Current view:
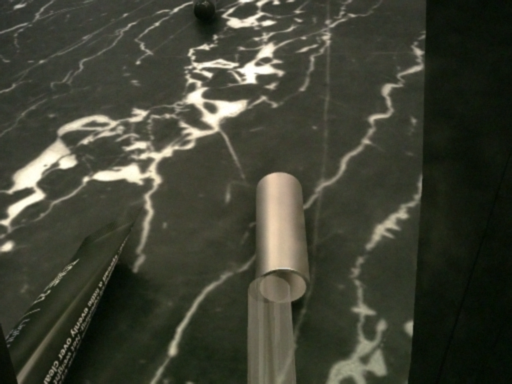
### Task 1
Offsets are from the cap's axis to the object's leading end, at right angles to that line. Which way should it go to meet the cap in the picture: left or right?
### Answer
Right
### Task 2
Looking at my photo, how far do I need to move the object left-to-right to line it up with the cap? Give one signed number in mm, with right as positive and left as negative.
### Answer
+3.5 mm
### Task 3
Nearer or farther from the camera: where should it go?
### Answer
farther
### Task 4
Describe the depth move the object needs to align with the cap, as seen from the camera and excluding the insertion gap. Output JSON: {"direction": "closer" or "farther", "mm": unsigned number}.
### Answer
{"direction": "farther", "mm": 2.5}
